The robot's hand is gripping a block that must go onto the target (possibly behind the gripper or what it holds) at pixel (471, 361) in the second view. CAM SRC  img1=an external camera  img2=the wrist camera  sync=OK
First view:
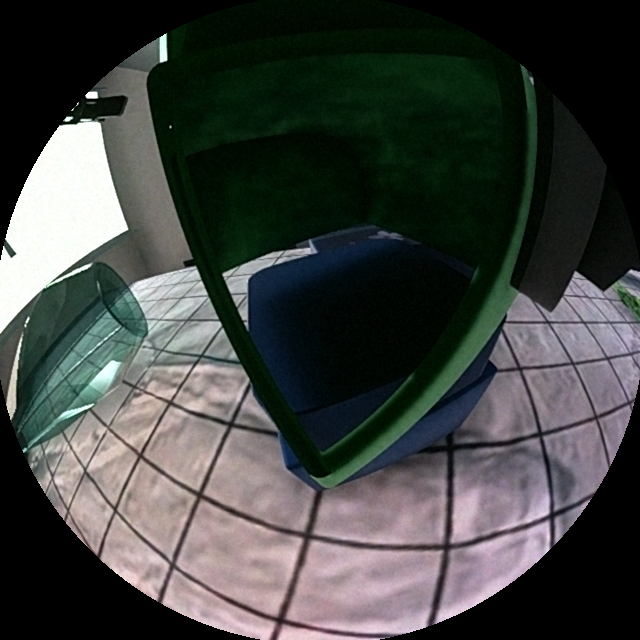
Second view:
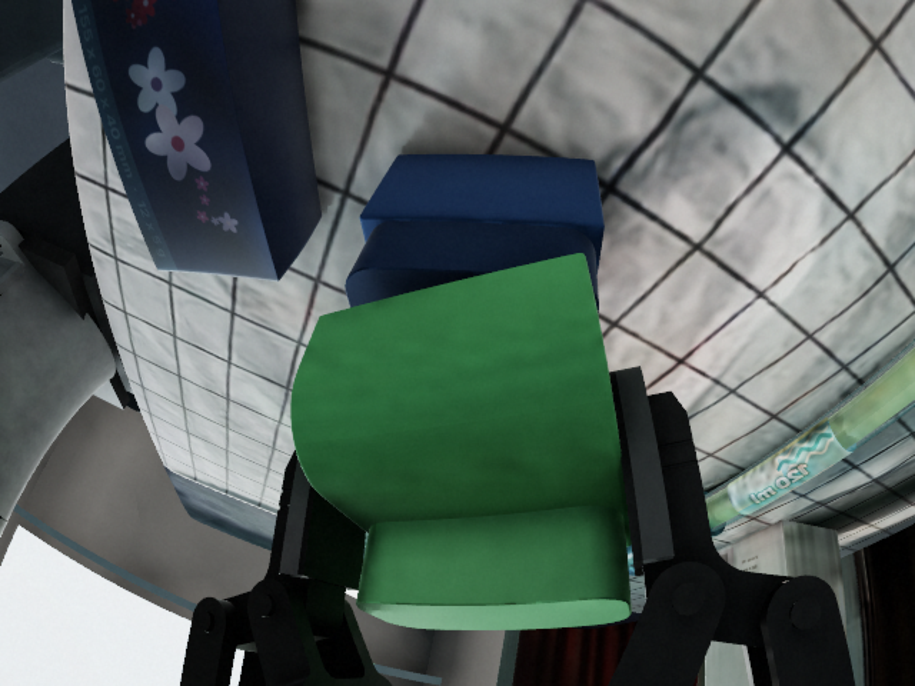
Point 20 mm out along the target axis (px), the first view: (350, 207)
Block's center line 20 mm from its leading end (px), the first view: (358, 192)
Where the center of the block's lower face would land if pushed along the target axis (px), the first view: (361, 291)

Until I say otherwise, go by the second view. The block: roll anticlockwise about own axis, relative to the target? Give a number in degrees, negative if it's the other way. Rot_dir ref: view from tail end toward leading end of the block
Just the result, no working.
17

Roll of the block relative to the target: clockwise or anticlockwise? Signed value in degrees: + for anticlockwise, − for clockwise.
17
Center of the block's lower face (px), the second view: (484, 377)

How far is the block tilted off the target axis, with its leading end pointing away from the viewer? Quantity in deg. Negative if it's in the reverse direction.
3

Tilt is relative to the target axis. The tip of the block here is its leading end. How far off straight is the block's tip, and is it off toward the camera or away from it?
3°, away from the camera
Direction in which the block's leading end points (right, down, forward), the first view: [0.10, 0.73, 0.67]
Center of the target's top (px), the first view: (358, 284)
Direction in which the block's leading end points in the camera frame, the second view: [0.08, -0.71, 0.70]
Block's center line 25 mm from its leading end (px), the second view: (478, 462)

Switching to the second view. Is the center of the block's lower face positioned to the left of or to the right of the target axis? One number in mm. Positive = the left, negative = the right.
-4

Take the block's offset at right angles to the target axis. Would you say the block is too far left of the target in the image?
No
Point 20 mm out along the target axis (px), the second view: (458, 426)
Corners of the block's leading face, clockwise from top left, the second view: (317, 315), (584, 250), (618, 425), (421, 453)
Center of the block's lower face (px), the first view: (360, 277)
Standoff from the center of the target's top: 4 mm
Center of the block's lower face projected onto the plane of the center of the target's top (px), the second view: (486, 365)

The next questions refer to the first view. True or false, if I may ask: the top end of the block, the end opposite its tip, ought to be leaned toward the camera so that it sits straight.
False

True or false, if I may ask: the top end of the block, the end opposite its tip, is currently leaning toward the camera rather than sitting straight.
True
